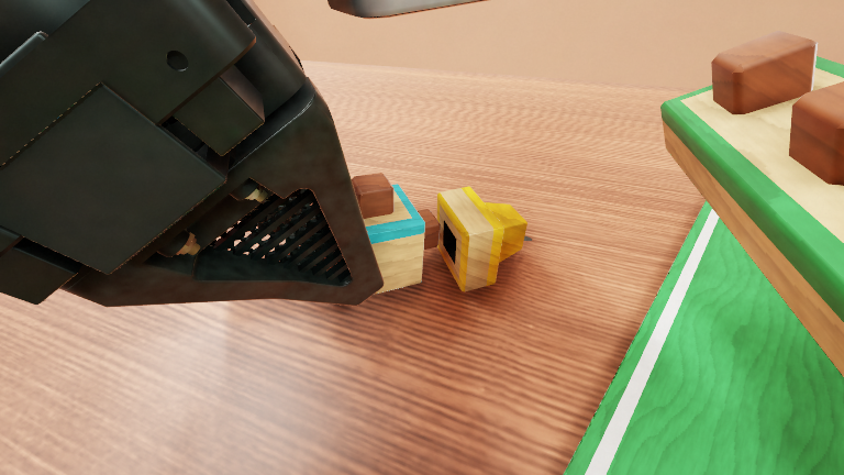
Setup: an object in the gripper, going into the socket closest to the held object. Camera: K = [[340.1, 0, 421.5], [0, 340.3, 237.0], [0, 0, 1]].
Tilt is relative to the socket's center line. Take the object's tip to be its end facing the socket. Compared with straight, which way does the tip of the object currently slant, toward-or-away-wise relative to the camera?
Away from the camera
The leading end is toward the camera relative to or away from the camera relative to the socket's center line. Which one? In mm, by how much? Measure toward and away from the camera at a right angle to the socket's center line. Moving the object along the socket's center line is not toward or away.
7 mm away
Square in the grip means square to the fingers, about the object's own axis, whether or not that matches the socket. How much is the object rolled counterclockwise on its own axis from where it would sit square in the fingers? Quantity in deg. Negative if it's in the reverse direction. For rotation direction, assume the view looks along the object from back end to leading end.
-0.9
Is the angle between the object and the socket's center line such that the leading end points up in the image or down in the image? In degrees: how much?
1.0 deg down
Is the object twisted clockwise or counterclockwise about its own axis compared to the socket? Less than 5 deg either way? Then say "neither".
neither
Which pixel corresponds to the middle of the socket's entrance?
[449, 242]
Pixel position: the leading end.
[434, 227]
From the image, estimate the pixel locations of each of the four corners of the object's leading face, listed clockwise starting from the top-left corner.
[429, 206], [442, 223], [439, 248], [427, 231]
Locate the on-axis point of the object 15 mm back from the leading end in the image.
[402, 234]
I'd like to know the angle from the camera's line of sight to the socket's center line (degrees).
72.4
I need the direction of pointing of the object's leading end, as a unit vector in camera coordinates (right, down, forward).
[0.93, -0.19, 0.32]
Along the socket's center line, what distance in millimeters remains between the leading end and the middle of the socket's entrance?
3 mm
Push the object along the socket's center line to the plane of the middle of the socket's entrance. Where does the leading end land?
[440, 226]
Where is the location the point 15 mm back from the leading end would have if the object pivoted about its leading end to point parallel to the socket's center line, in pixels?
[401, 234]
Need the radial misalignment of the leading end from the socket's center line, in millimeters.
10
